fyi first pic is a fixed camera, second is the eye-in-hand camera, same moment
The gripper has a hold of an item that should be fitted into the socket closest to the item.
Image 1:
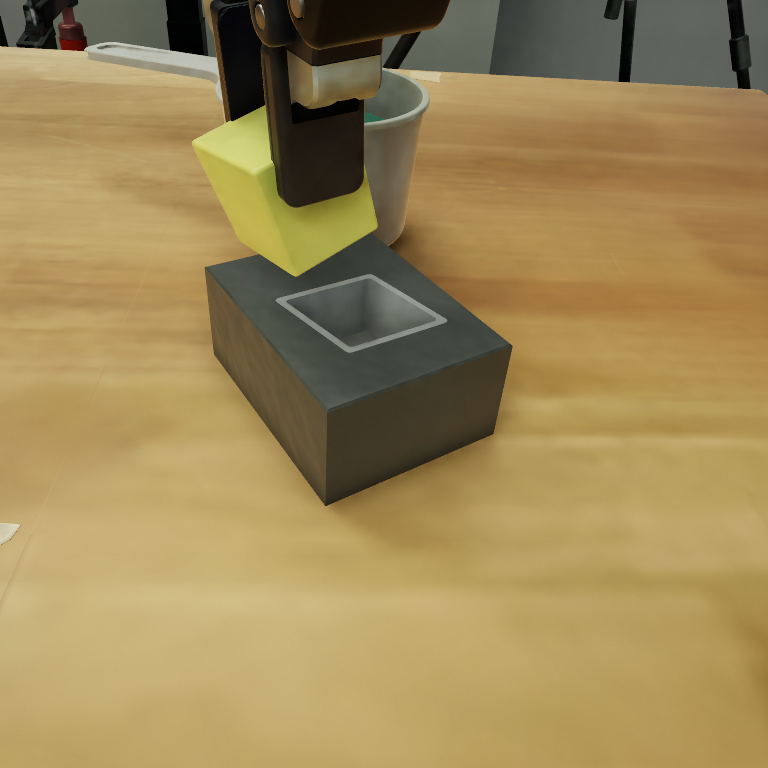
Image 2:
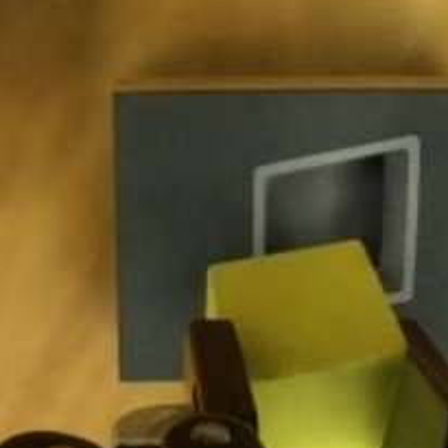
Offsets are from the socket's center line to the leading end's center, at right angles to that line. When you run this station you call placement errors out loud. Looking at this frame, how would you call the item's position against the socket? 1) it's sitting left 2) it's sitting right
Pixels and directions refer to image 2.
1

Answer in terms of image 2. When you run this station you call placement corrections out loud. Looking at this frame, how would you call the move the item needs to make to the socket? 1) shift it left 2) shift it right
2

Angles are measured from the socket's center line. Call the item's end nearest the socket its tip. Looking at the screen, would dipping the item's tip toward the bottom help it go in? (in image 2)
Yes

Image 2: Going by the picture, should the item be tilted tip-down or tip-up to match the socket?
tip-down

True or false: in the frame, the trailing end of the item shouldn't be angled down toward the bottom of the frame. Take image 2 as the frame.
True

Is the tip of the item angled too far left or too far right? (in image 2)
Too far left

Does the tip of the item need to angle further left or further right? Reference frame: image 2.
Further right

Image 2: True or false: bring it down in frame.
False

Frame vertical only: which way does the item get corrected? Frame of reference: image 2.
Toward the top
